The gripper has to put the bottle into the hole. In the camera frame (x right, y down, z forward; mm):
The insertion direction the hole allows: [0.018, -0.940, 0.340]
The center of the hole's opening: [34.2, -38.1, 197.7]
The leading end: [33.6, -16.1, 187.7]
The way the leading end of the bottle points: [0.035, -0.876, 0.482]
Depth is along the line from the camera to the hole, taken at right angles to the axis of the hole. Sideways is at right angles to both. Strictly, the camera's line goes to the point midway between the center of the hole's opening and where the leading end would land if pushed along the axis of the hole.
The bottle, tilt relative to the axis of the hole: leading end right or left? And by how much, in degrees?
left, 1°

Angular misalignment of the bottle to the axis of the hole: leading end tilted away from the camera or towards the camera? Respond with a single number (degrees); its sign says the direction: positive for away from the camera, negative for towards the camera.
9

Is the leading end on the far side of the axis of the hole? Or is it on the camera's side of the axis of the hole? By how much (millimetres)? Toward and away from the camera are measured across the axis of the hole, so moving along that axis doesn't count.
camera's side, 2.0 mm
